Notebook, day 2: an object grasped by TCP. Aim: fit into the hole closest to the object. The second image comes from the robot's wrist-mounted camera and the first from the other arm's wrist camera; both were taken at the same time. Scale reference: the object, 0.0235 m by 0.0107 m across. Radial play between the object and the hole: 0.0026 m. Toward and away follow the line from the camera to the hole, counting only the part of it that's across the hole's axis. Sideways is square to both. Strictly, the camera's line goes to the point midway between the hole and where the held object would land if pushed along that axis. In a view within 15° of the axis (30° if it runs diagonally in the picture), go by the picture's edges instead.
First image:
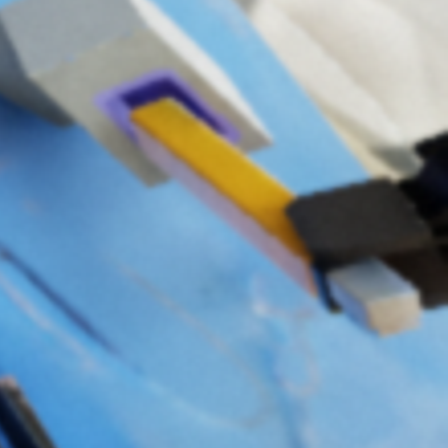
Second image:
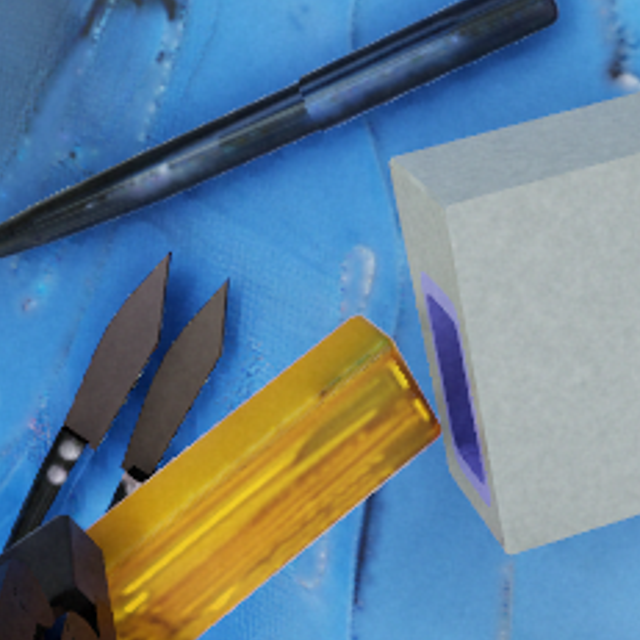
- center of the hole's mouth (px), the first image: [165, 118]
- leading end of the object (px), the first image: [154, 123]
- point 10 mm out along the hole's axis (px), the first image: [176, 135]
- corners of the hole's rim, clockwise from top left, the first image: [102, 101], [167, 75], [230, 135], [163, 159]
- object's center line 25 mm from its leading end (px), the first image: [218, 176]
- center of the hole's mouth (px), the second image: [455, 389]
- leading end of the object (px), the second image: [404, 371]
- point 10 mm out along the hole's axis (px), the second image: [394, 407]
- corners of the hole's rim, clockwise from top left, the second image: [425, 289], [455, 322], [486, 490], [455, 448]
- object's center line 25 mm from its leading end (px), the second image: [279, 474]
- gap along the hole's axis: 0.0070 m
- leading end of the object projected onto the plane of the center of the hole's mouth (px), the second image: [447, 359]
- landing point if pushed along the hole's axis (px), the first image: [147, 112]
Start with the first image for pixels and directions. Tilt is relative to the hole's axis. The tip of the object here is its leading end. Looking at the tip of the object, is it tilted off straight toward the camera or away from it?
Toward
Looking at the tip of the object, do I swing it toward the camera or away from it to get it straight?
Away
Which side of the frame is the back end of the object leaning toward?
Right
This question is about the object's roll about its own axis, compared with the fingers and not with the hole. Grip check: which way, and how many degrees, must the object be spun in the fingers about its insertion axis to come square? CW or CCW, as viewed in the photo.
CCW 8°
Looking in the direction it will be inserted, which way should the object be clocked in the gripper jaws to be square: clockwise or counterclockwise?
Counterclockwise
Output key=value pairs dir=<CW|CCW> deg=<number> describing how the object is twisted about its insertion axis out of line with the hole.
dir=CW deg=13
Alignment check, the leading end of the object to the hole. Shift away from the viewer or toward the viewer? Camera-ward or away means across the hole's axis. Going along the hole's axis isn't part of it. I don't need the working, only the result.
away
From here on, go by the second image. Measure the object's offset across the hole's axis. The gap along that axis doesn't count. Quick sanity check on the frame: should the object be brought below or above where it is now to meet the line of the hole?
Below
